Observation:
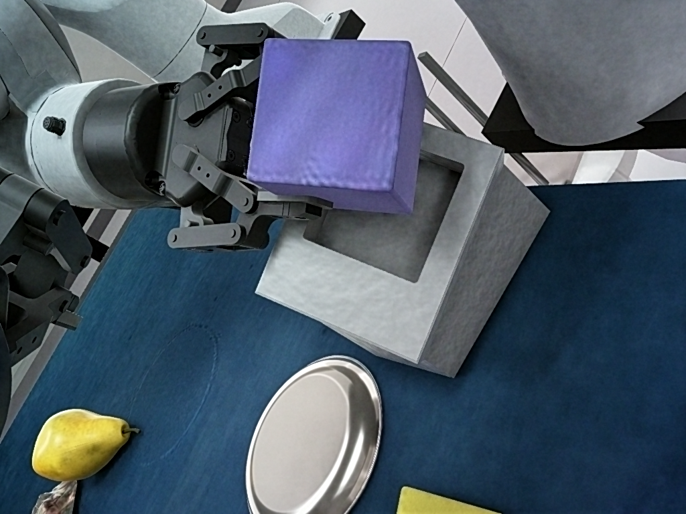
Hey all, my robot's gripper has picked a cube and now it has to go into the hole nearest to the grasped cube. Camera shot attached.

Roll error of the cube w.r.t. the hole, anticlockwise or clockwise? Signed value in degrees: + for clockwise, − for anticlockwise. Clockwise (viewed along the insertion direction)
-15.4
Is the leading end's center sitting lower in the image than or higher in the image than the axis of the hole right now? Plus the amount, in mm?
31 mm higher
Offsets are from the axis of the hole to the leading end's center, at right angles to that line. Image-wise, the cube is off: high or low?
High
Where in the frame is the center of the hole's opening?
(381, 202)
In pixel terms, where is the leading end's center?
(358, 149)
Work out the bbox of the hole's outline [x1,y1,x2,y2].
[301, 124, 465, 284]
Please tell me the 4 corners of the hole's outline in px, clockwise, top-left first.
(347, 124), (465, 164), (417, 284), (301, 238)
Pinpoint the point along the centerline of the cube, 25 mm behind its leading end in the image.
(349, 138)
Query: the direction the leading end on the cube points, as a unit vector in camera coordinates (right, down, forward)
[0.23, 0.08, 0.97]
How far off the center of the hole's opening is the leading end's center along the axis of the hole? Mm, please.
Unclear from nearly end-on: about 0 to 15 mm. A look from the side would settle it.
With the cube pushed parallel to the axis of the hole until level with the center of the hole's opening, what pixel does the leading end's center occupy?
(359, 150)
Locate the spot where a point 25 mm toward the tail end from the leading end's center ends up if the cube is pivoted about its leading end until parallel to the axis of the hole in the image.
(348, 138)
